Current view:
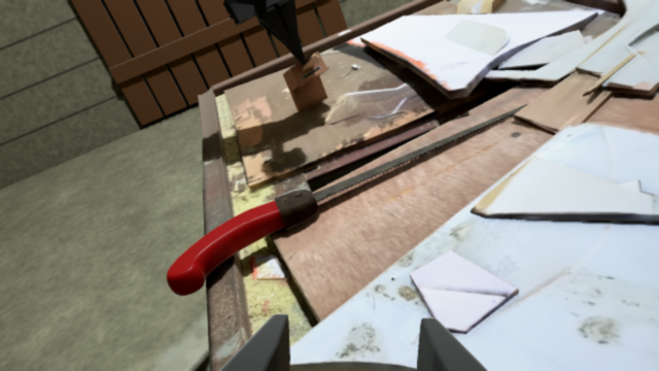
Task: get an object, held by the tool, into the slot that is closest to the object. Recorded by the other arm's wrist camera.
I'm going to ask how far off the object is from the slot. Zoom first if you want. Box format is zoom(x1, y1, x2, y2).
zoom(260, 30, 370, 140)
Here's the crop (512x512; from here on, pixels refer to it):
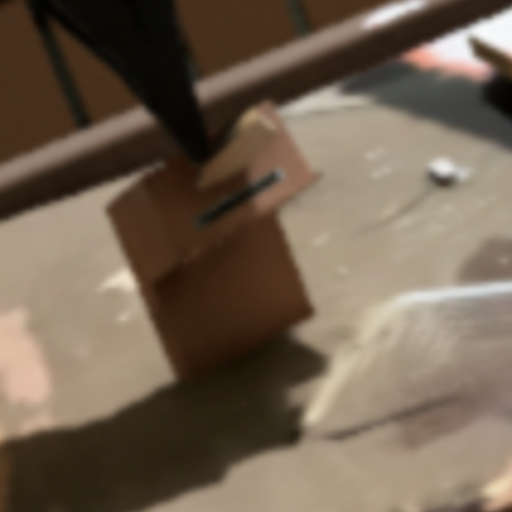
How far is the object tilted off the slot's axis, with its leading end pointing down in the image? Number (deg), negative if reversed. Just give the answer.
11
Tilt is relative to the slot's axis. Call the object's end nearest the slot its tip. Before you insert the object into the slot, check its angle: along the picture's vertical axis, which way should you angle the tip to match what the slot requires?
Up
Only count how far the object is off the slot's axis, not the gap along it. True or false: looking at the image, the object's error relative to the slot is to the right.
False
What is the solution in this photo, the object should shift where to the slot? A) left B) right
B
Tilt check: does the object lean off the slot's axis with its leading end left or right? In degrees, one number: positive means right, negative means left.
4
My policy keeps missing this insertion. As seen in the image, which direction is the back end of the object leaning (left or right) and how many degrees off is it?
Left, 4 degrees
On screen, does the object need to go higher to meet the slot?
No
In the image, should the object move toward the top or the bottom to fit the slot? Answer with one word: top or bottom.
bottom
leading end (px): [226, 174]
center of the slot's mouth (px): [238, 198]
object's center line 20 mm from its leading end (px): [241, 145]
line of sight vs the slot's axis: 19°
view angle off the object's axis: 25°
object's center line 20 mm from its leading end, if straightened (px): [247, 159]
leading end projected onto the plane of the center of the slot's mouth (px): [224, 176]
